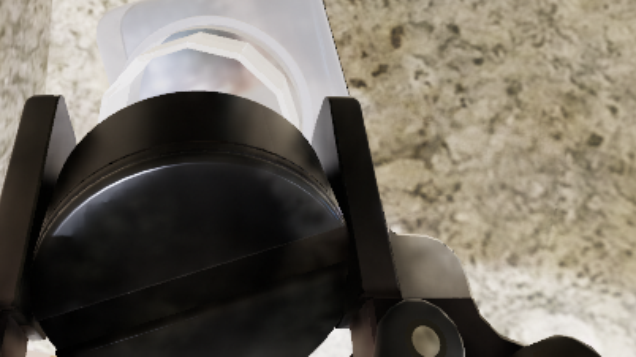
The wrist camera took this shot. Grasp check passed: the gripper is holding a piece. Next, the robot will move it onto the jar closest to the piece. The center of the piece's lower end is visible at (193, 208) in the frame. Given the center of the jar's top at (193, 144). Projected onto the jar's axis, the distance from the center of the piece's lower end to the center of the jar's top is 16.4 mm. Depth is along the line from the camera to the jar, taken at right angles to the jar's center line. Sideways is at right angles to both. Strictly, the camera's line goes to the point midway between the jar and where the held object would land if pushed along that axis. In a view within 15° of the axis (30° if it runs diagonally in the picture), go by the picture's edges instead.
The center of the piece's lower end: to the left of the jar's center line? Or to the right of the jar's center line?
Right

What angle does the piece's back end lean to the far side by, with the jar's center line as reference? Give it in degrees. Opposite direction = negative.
7

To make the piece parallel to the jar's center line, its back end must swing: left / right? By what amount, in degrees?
Left, 19°

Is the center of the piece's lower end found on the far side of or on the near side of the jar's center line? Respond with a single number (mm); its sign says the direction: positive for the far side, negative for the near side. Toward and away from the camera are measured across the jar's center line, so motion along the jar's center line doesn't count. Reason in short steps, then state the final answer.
Leading end at (193, 208), jar at (193, 144)
Gap along the axis ≈ 16.4 mm
Pushed straight on, it lands at (208, 175)
Its miss has a component of 19.1 px to the far side
Scale that way ≈ 4.18 px/mm
Offset = 19.1 / 4.18 = 4.6 mm
Answer: 4.6

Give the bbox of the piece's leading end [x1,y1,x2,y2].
[54, 88, 325, 308]

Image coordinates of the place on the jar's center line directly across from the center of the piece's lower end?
(175, 172)
